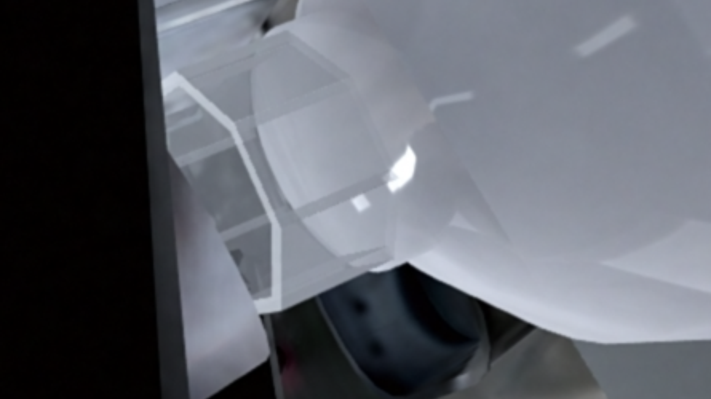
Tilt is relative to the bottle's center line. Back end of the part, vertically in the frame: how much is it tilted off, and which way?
8°, down

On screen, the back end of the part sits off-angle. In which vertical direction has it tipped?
Down

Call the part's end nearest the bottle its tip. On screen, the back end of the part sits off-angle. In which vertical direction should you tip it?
Up

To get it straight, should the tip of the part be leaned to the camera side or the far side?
Lean it 13° to the far side.

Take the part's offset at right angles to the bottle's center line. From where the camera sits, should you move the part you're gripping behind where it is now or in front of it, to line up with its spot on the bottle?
Behind
